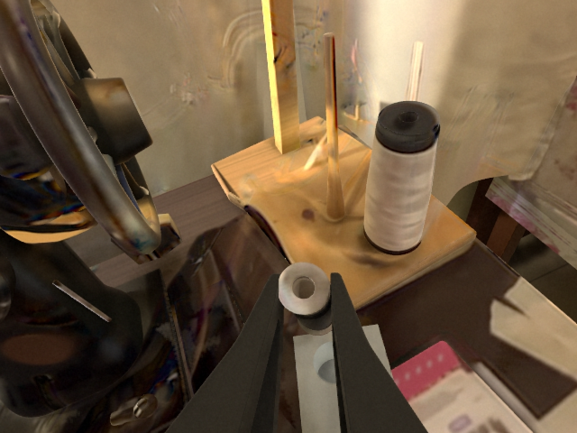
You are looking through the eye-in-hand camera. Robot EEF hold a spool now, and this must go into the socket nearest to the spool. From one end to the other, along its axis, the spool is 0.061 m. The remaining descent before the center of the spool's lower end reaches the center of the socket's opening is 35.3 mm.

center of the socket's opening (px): (335,361)
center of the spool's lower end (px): (317,315)
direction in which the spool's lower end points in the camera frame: [0.16, 0.40, 0.90]
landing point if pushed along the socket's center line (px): (322,344)
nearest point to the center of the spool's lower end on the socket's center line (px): (331,332)
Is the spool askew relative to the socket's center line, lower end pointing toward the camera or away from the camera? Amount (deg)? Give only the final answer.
away, 20 degrees
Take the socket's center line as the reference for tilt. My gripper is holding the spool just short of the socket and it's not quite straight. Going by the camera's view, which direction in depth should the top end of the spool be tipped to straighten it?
Away from the camera
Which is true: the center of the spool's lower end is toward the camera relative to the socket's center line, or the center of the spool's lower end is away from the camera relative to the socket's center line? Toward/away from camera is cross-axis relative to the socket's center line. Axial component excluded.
away
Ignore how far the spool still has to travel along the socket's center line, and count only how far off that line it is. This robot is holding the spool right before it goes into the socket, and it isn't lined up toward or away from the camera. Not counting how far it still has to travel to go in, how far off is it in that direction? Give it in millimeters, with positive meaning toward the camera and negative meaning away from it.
-10.0 mm
